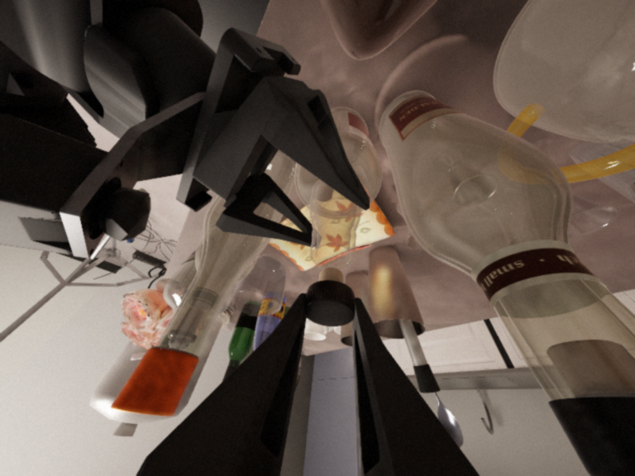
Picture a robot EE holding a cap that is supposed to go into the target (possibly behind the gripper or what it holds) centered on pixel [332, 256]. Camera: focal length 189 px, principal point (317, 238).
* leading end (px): (331, 274)
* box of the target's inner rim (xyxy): [315, 245, 350, 267]
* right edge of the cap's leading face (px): (343, 275)
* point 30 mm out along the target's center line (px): (330, 300)
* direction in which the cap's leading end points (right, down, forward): [0.10, -0.63, 0.77]
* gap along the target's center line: 9.2 mm
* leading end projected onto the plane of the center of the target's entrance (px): (332, 263)
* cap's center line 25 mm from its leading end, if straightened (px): (329, 313)
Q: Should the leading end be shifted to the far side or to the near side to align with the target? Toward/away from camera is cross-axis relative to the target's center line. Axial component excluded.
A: near side
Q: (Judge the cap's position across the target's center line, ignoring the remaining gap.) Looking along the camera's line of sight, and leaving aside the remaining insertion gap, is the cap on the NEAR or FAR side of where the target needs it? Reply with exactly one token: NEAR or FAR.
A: FAR
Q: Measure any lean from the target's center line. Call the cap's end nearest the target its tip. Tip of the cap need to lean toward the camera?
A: Yes
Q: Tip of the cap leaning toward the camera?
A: No
